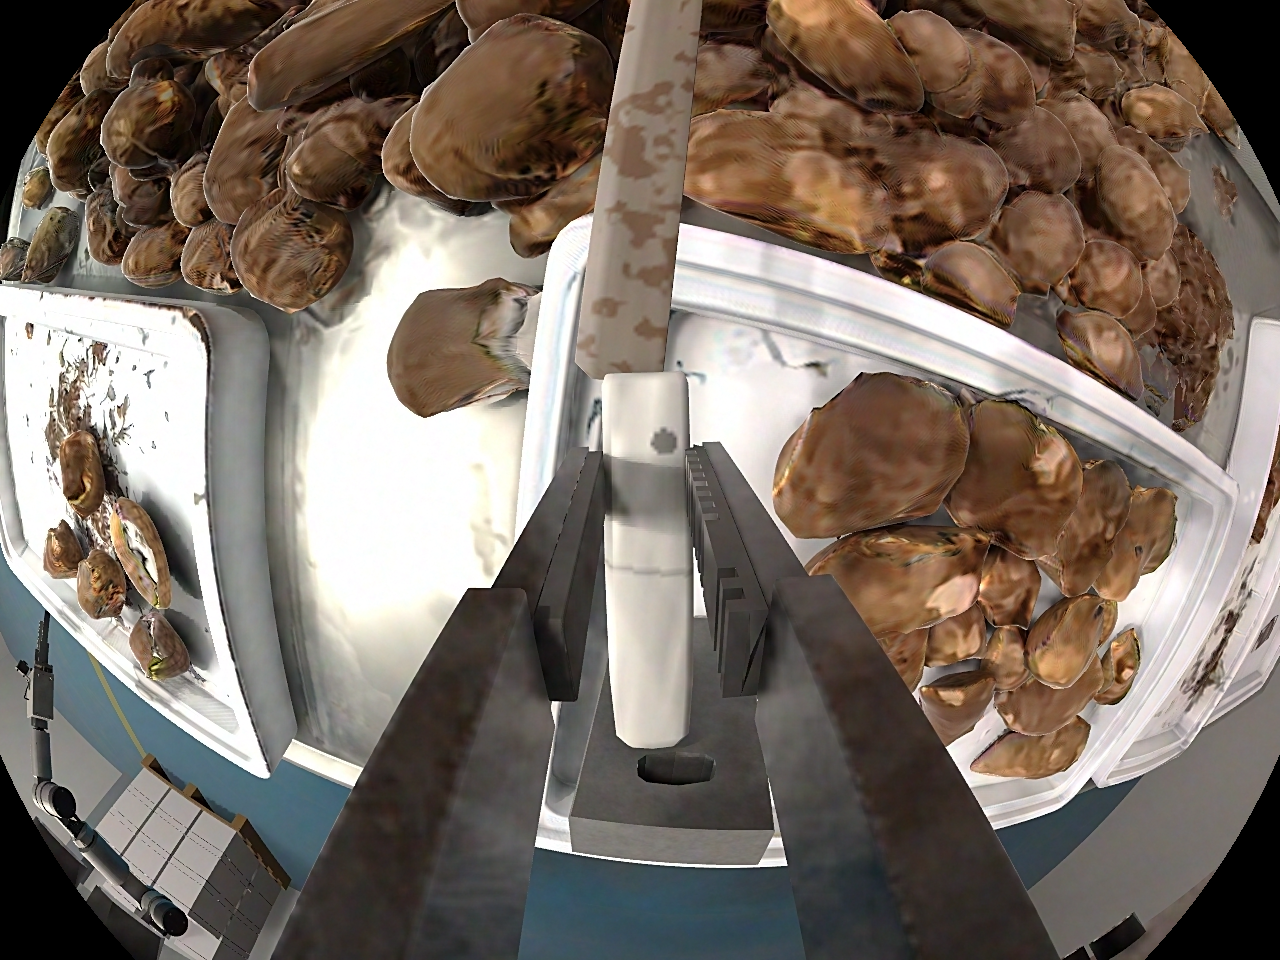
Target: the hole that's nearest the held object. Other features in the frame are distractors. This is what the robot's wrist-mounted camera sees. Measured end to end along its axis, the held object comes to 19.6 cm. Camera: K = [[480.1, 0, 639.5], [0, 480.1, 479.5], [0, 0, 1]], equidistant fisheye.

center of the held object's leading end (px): (652, 743)
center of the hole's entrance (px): (677, 768)
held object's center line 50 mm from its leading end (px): (651, 592)
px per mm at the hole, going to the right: 3.5
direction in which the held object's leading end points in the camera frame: [0.02, 0.95, 0.30]
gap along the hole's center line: 10.6 mm
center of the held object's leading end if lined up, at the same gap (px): (680, 745)
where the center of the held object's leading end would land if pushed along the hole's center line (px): (650, 765)
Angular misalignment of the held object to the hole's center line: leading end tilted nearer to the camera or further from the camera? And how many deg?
0°
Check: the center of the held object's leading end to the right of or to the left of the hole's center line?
left
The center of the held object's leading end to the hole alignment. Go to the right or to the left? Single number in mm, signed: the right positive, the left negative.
+7.8
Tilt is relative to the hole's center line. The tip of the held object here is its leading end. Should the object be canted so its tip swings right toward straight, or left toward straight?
Left
